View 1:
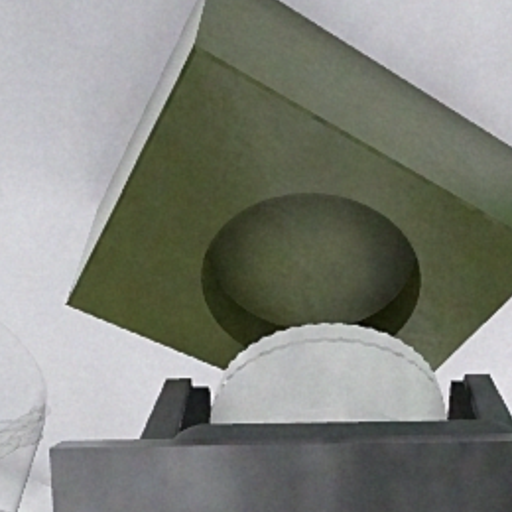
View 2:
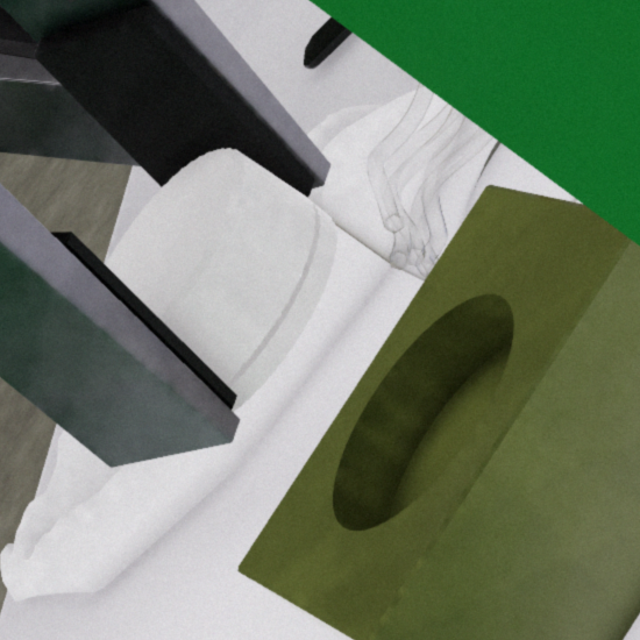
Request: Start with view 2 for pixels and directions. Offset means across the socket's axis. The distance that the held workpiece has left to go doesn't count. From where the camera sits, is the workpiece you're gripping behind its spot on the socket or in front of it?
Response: In front

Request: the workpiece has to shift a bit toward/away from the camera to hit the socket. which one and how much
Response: away, 1.5 mm

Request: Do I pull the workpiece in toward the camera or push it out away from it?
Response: Push it out away from the camera, 1.5 mm.

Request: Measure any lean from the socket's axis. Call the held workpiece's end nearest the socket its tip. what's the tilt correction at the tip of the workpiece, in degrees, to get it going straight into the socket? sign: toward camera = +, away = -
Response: +2°

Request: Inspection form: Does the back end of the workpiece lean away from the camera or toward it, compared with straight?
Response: The back end leans 2° toward the camera.

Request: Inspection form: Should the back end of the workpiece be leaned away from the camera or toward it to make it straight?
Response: The back end should be leaned 2° away from the camera.

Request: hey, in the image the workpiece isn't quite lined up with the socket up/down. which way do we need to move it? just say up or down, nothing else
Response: up
